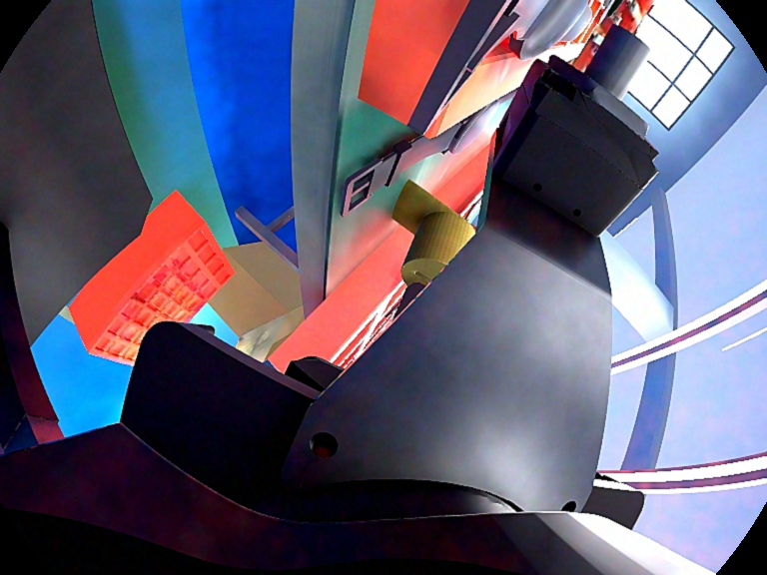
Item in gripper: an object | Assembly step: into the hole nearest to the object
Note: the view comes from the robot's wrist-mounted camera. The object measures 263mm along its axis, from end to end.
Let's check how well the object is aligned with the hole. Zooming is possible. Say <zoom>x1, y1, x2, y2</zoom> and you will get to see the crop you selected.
<zoom>360, 230, 460, 330</zoom>
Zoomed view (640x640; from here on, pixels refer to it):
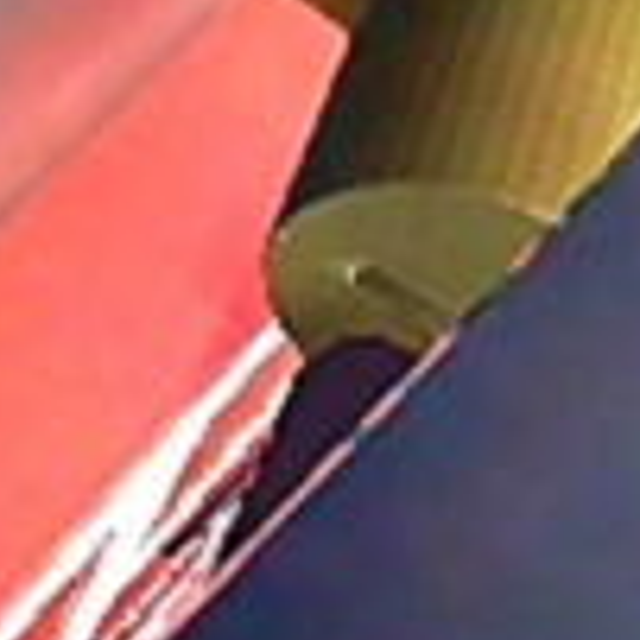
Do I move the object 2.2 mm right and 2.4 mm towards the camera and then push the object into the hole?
Yes. It's already straight, so go ahead.
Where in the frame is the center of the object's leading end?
(422, 364)
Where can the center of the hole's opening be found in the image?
(461, 328)
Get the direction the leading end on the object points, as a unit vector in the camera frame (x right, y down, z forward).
[0.33, -0.79, 0.52]
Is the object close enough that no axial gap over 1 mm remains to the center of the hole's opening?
no
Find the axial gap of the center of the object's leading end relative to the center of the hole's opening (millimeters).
3.2 mm
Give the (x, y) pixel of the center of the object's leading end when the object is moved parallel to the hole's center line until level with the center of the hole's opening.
(432, 334)
